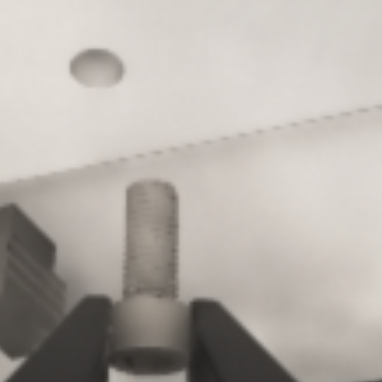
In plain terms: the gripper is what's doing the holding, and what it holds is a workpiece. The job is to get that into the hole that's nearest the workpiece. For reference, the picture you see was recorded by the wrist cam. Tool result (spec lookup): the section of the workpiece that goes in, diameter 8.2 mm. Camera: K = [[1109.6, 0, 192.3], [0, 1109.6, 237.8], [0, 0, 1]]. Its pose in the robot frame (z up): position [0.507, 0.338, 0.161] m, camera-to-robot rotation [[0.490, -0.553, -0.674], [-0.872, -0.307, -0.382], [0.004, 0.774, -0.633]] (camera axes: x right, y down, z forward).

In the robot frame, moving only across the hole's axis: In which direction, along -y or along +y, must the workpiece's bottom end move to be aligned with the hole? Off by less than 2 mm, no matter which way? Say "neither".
+y
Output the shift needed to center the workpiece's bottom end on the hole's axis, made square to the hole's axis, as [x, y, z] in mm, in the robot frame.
[-2.4, 9.8, 0.0]
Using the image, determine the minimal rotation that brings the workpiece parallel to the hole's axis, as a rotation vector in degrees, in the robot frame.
[-6, 12, 0]
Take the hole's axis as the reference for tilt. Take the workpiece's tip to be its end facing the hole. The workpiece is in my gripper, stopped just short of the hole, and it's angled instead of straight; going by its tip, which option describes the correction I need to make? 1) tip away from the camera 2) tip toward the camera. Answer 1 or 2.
1
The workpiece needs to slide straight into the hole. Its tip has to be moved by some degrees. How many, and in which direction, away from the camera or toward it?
13 degrees, away from the camera.
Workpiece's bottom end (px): (152, 191)
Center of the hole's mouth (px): (97, 70)
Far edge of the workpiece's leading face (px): (150, 204)
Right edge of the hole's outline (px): (123, 71)
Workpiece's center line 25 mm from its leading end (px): (149, 341)
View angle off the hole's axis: 42 degrees
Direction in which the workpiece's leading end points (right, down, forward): [0.00, -0.90, 0.44]
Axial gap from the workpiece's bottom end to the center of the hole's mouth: 25.2 mm
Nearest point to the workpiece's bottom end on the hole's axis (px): (89, 180)
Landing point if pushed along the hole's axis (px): (155, 81)
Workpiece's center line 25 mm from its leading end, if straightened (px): (149, 323)
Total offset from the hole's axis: 10.1 mm
